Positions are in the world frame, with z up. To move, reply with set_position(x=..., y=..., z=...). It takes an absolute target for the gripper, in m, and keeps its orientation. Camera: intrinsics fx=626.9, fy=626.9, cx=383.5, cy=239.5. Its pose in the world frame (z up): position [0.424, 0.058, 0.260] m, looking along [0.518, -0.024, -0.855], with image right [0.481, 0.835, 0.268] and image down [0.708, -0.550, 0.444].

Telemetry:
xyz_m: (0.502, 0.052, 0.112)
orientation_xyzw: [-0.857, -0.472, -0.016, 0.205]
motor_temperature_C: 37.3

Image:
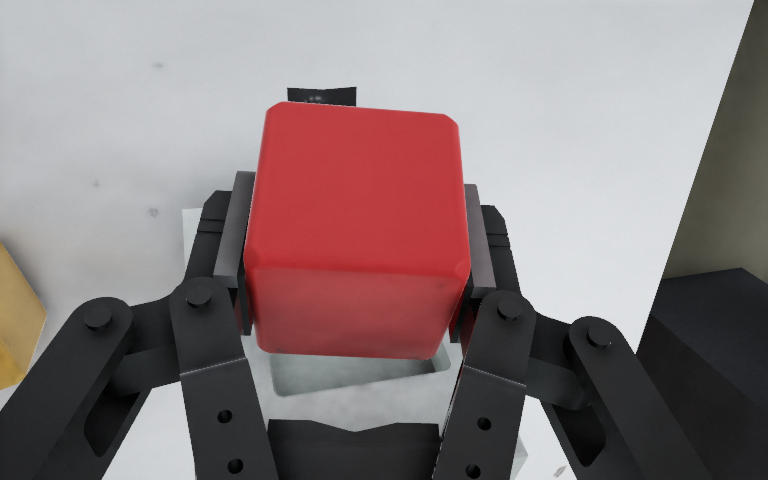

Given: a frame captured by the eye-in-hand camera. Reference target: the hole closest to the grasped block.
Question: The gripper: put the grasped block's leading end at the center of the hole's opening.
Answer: set_position(x=0.517, y=0.045, z=0.103)
